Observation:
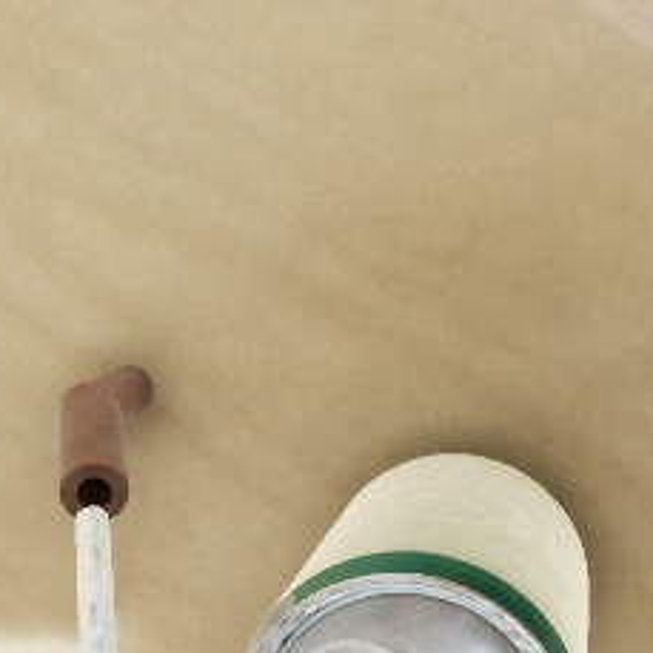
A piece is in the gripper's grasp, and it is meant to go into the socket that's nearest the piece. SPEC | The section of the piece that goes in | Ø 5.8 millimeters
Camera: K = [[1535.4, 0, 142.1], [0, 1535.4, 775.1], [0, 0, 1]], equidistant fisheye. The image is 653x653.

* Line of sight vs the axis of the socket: 29 deg

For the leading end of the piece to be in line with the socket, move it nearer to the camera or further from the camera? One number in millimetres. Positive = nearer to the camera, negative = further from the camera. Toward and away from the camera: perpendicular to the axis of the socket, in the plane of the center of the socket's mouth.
-2.1

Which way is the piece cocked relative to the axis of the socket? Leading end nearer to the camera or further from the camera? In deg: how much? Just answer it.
0 deg
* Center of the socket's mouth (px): (94, 493)
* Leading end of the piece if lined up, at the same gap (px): (96, 530)
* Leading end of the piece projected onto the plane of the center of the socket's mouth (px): (90, 483)
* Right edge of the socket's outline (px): (112, 492)
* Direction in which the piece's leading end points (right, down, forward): [-0.05, -0.64, 0.77]
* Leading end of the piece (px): (92, 520)

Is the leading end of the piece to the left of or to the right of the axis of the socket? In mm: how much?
0.7 mm left

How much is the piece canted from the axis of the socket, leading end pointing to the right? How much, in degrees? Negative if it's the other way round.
0
